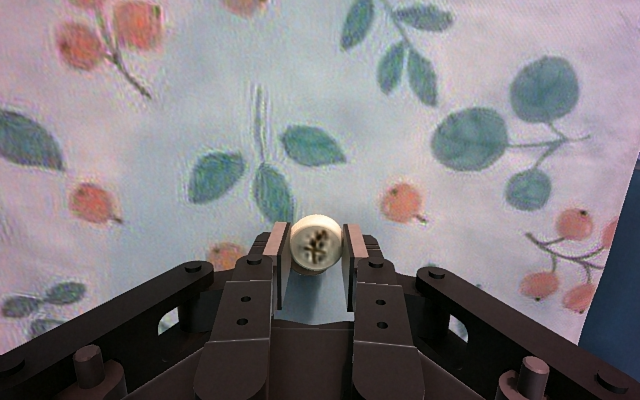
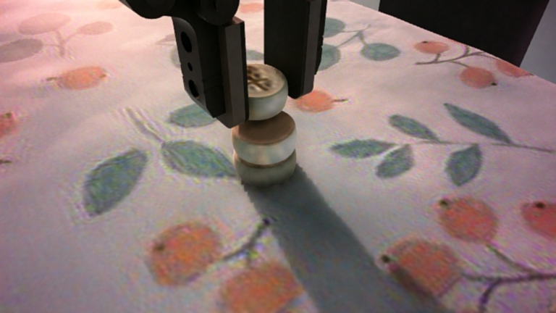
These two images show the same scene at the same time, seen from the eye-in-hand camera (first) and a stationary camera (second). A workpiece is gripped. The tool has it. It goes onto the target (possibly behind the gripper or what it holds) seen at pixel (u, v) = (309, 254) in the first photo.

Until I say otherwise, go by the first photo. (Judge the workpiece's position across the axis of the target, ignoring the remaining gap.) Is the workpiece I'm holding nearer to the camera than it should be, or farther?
It's nearer than it should be.

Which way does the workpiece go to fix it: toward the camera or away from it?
Away from the camera, 10.6 mm.

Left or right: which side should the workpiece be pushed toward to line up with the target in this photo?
left

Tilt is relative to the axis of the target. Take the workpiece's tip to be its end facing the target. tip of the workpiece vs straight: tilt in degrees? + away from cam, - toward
-5.2°

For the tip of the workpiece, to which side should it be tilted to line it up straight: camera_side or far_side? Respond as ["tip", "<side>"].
["tip", "far_side"]

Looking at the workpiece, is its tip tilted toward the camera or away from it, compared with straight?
toward
